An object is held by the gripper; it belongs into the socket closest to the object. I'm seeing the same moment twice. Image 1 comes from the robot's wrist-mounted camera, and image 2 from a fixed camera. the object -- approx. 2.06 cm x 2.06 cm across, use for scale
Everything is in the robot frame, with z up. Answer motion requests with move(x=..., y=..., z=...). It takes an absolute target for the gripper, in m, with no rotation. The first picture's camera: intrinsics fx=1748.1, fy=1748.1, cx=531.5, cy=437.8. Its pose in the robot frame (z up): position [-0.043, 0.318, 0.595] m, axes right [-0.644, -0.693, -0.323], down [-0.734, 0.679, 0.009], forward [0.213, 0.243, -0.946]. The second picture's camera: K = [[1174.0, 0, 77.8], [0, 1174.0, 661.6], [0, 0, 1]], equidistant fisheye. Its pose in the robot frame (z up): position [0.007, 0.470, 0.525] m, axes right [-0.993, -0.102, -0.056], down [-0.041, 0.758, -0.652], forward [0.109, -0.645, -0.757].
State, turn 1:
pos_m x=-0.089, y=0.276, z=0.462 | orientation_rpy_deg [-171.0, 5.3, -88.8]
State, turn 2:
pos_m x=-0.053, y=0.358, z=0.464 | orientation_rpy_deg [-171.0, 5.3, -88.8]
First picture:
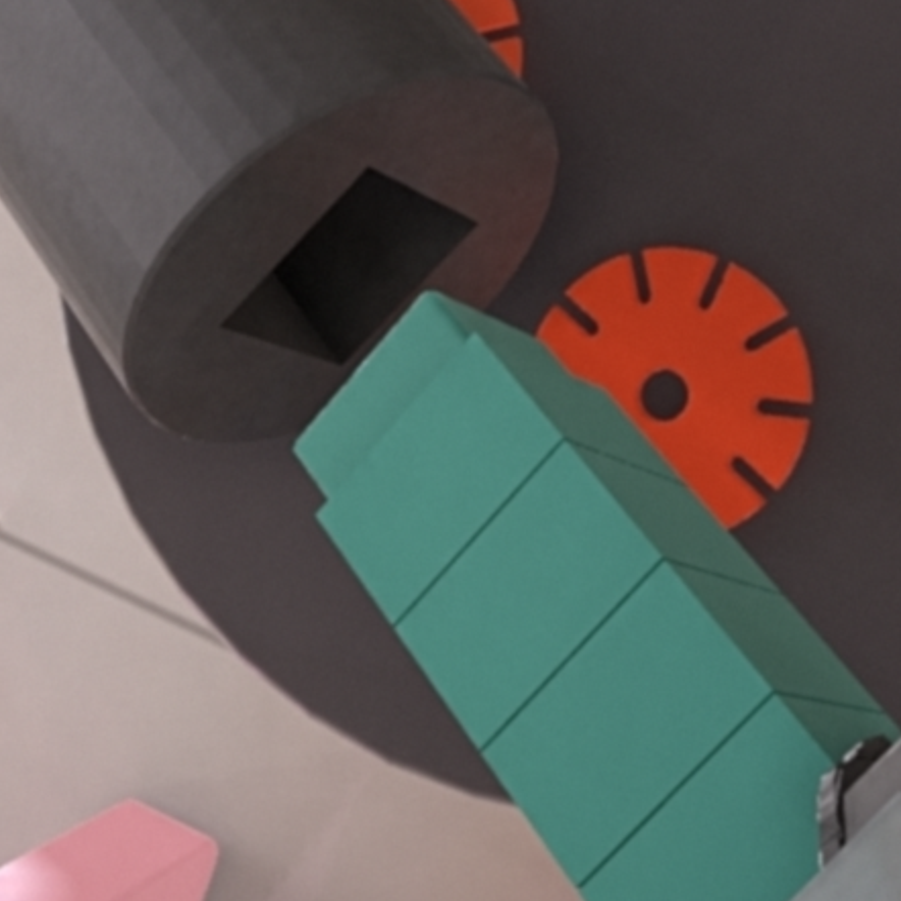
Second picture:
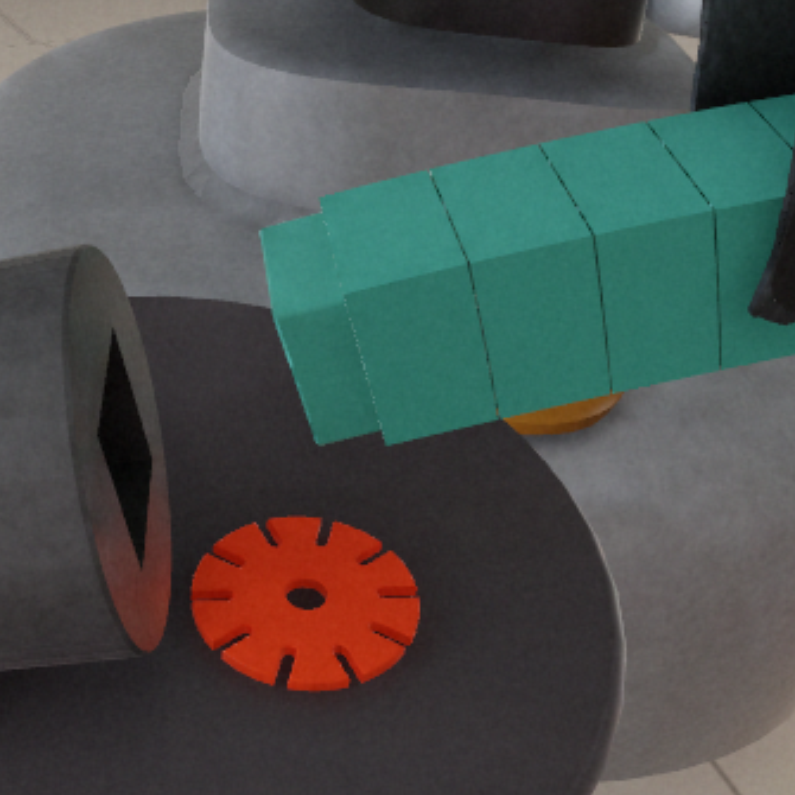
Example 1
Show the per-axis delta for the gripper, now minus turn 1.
x=0.036, y=0.082, z=0.002

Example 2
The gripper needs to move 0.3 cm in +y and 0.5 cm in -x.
move(x=-0.058, y=0.361, z=0.464)

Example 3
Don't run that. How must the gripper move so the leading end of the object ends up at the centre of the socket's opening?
move(x=-0.035, y=0.360, z=0.448)

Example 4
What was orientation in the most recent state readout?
[-171.0, 5.3, -88.8]
